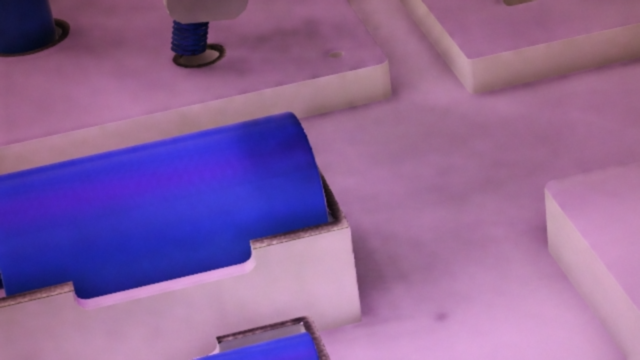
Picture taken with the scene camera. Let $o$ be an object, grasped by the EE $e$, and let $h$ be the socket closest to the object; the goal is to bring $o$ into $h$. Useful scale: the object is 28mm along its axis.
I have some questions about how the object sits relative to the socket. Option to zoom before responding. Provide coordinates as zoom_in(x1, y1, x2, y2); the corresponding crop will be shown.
zoom_in(140, 20, 240, 120)
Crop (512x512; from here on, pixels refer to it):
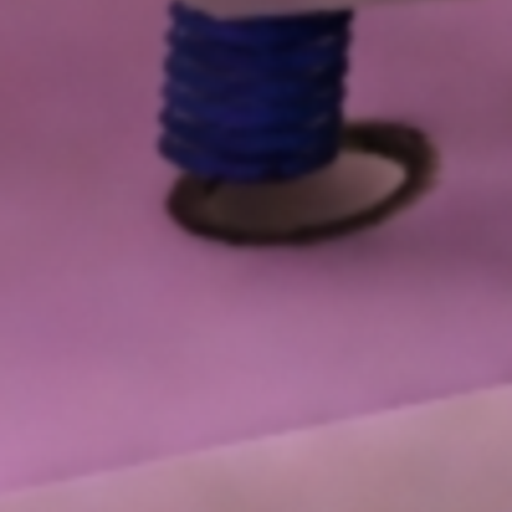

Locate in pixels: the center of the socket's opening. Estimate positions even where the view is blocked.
(304, 181)

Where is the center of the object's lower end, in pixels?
(248, 150)

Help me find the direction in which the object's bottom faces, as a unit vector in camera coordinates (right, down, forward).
[-0.11, 0.89, 0.45]

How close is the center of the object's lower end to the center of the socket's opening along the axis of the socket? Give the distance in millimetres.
3.6 mm

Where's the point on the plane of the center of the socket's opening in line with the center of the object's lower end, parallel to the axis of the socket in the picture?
(261, 222)

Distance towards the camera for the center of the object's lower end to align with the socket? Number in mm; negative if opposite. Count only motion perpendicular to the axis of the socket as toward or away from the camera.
-3.6

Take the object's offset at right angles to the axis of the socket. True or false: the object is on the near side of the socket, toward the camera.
True

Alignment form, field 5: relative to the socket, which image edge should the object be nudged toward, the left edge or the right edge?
Right edge

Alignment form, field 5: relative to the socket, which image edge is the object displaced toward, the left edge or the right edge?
Left edge

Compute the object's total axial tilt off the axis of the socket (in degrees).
14°
